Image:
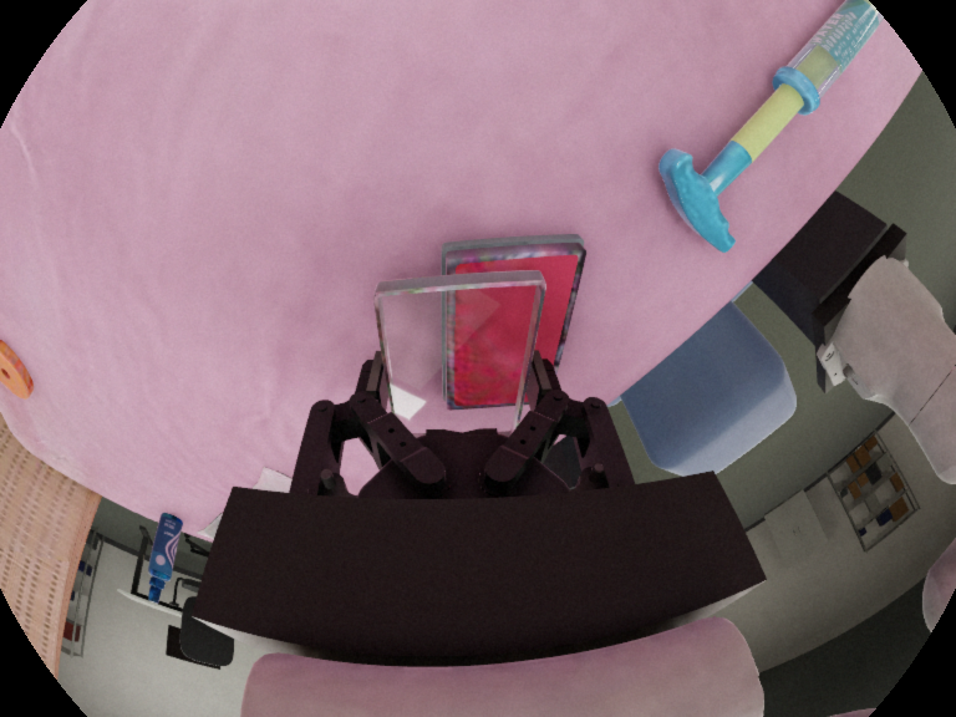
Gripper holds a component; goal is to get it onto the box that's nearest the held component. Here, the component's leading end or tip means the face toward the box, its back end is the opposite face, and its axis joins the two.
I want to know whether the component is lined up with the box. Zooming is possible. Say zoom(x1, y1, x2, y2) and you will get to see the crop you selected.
zoom(220, 50, 700, 530)
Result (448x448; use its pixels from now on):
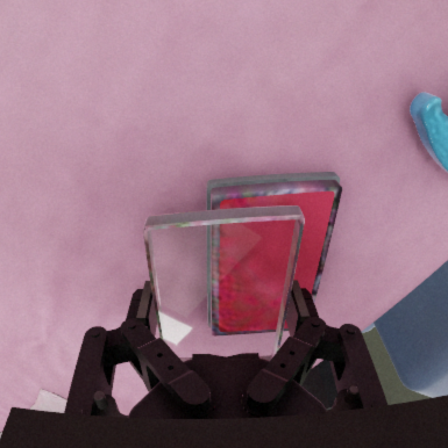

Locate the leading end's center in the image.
(220,297)

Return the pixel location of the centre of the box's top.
(268,272)

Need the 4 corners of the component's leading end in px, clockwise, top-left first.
(141,206), (301,206), (273,357), (167,359)

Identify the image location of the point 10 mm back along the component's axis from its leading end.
(221,309)

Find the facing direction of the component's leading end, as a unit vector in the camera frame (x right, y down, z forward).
[-0.07, -0.68, 0.73]

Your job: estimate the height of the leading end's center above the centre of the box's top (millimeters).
15.6

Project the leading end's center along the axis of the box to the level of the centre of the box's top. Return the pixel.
(218,280)

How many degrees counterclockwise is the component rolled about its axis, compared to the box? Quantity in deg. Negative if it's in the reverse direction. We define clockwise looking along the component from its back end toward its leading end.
0

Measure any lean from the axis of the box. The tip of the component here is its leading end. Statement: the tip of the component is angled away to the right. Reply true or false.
true

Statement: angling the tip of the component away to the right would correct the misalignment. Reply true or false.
false

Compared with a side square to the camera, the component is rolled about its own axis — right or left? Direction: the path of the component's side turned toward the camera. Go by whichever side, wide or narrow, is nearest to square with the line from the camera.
right
